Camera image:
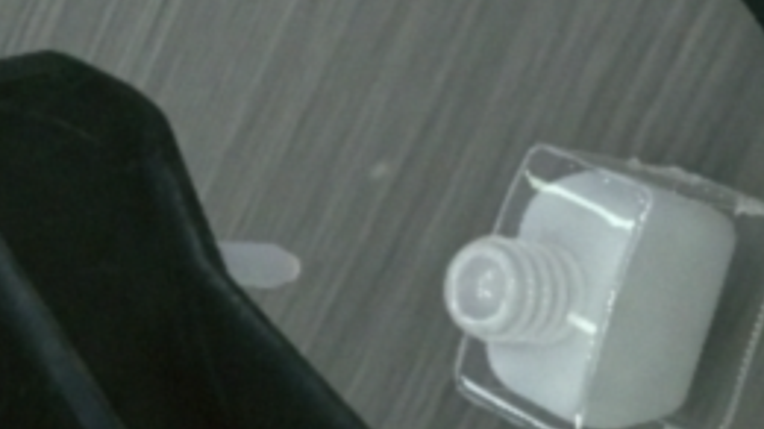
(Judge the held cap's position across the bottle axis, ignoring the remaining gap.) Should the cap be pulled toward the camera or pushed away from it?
pushed

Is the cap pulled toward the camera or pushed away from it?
pulled

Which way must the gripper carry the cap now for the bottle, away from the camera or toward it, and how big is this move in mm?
Away from the camera, 3.1 mm.
